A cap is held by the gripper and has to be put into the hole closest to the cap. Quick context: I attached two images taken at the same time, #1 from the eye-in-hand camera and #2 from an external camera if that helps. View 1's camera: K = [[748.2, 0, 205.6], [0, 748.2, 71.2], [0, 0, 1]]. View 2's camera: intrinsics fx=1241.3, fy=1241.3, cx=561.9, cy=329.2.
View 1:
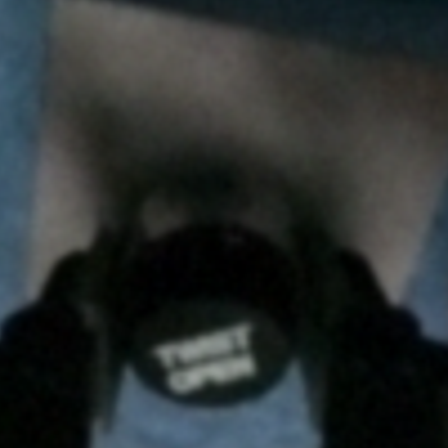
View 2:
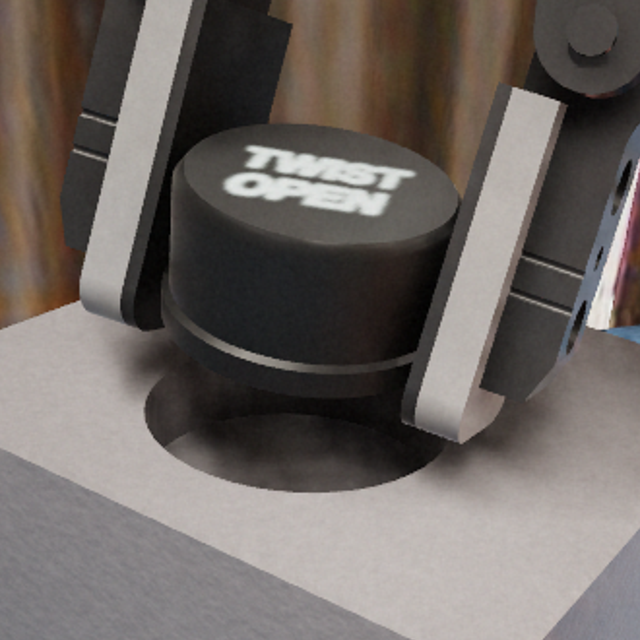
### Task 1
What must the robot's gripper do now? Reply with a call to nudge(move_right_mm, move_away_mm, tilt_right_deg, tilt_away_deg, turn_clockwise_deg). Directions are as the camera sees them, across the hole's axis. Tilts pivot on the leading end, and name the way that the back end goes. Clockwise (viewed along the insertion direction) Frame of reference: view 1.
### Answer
nudge(-0.2, -0.1, -5, -5, 0)

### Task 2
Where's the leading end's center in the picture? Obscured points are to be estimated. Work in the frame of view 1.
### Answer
(212, 285)

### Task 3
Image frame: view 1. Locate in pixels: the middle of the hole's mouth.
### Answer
(216, 244)

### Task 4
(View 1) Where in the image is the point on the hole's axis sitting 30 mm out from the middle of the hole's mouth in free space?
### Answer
(203, 352)

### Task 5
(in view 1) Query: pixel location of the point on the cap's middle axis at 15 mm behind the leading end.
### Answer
(212, 348)

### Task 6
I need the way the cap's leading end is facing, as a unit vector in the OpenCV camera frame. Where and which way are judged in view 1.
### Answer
[0.01, -0.51, 0.86]

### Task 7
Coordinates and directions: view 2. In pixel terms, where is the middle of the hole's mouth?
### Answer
(302, 411)

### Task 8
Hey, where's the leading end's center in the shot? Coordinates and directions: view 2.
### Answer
(311, 315)

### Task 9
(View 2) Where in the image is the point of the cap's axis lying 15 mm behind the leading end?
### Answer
(326, 197)

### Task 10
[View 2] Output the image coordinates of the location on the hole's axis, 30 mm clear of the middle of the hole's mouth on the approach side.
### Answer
(322, 169)

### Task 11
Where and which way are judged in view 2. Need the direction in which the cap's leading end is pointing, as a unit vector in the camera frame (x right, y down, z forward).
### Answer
[-0.20, 0.84, 0.49]

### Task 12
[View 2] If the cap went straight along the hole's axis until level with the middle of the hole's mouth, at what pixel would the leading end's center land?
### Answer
(303, 412)

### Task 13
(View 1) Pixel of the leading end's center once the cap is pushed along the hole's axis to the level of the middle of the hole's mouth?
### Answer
(217, 244)
